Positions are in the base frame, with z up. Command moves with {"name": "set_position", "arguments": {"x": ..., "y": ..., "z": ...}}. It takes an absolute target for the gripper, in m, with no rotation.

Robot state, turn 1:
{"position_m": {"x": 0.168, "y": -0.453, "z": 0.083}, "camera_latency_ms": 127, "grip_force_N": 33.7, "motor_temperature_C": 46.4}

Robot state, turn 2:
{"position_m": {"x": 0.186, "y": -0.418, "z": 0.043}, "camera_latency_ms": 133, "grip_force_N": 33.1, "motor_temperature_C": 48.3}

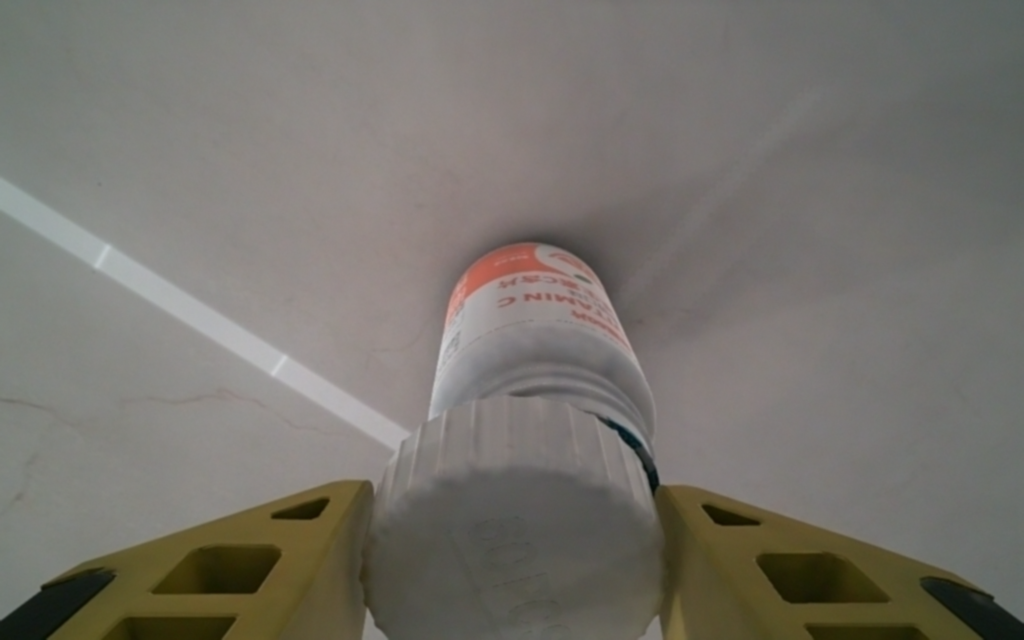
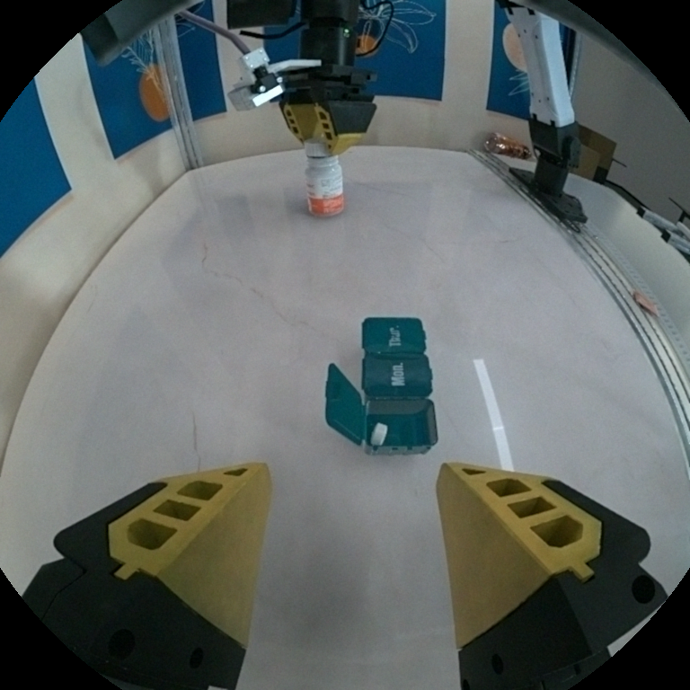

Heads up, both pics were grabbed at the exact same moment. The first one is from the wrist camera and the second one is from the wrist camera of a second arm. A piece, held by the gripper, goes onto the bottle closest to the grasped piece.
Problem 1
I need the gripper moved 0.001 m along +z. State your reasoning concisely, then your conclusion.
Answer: Now at {"x": 0.186, "y": -0.418, "z": 0.043}
Move by {"x": 0.000, "y": 0.000, "z": 0.001}
x: 0.186 + 0.000 = 0.186
y: -0.418 + 0.000 = -0.418
z: 0.043 + 0.001 = 0.044
Final answer: {"name": "set_position", "arguments": {"x": 0.186, "y": -0.418, "z": 0.044}}
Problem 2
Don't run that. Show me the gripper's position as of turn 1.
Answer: {"x": 0.168, "y": -0.453, "z": 0.083}
